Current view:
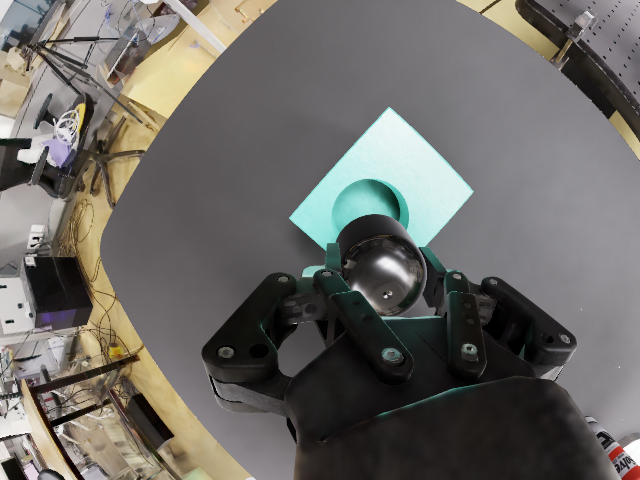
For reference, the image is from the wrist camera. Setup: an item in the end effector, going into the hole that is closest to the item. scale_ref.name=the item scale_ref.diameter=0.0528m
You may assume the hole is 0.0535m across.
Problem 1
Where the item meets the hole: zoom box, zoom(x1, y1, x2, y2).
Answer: zoom(260, 150, 500, 390)
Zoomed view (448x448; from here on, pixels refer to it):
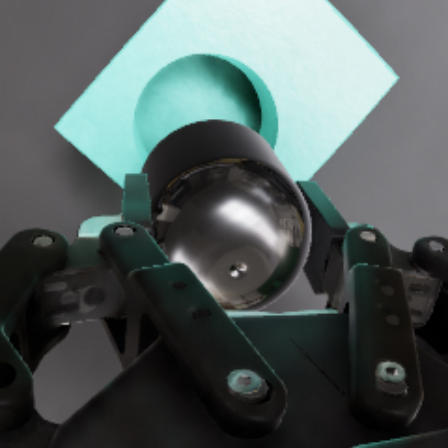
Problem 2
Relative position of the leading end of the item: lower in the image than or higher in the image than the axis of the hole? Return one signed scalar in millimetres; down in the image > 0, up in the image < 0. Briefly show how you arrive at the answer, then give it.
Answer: Leading end at (211, 189), hole at (206, 127)
Gap along the axis ≈ 5.9 mm
Pushed straight in, it lands at (209, 185)
Its miss has a component of 58.6 px down in the image
Scale that way ≈ 2.69 px/mm
Offset = 58.6 / 2.69 = 21.8 mm
=> 21.8
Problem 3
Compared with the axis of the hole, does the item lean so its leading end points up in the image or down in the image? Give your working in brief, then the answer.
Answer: Leading end at (211, 189)
50 mm back along its center line: (235, 265)
If it were straight, that would be at (230, 235)
The difference has a component of 30.8 px down in the image
At about 3.45 px/mm, that's 30.8 / 3.45 = 8.9 mm
Its back end leans asin(8.9 / 50) = 10° that way, so its leading end points up in the image
=> Up
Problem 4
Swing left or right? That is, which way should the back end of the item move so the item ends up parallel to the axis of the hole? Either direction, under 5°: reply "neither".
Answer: neither
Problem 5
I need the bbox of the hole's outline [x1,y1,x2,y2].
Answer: [133, 53, 278, 198]
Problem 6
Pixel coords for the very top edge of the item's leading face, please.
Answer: (215, 119)
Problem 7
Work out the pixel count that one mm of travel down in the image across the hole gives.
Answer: 2.7
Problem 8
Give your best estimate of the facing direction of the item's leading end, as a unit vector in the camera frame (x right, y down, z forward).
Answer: [0.03, -0.38, 0.93]
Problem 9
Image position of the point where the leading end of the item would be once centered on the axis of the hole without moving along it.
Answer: (208, 129)
